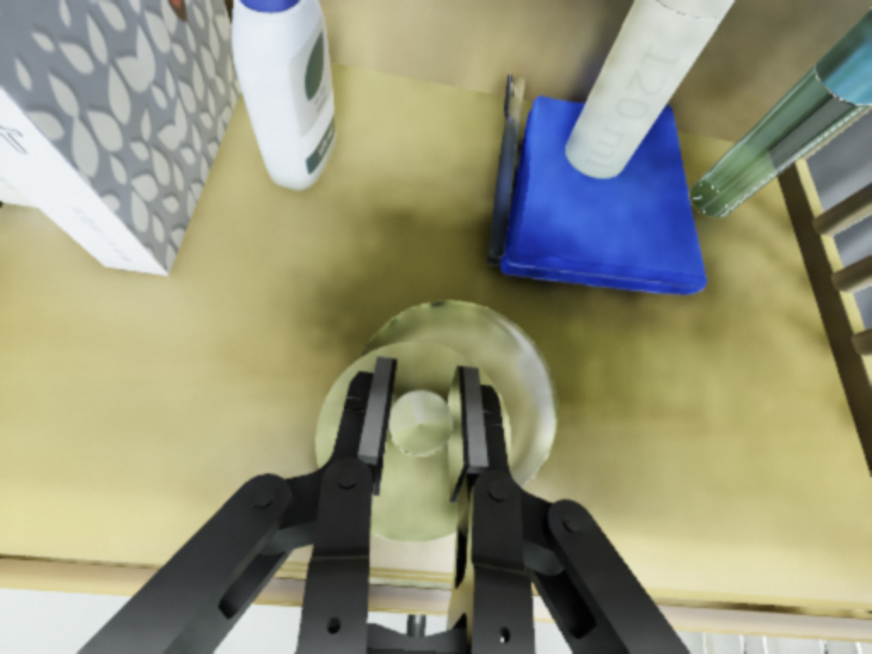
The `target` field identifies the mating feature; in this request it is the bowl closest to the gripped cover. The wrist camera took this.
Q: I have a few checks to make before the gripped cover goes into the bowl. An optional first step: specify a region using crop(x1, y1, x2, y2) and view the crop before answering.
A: crop(300, 154, 800, 654)
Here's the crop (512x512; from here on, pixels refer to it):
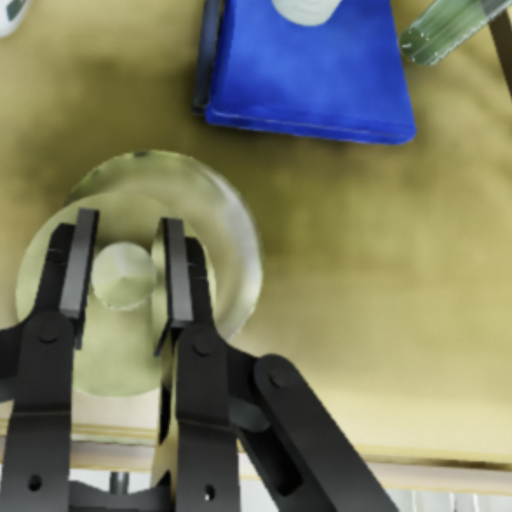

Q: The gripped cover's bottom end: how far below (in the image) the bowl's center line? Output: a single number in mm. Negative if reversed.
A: 17.6

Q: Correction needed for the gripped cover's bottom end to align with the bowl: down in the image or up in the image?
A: up
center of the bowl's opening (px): (159, 247)
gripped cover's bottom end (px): (118, 286)
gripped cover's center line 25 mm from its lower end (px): (123, 276)
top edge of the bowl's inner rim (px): (157, 156)
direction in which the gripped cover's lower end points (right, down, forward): [-0.11, 0.37, 0.92]
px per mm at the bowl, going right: 2.4
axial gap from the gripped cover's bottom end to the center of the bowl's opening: 9.2 mm
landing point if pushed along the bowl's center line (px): (116, 290)
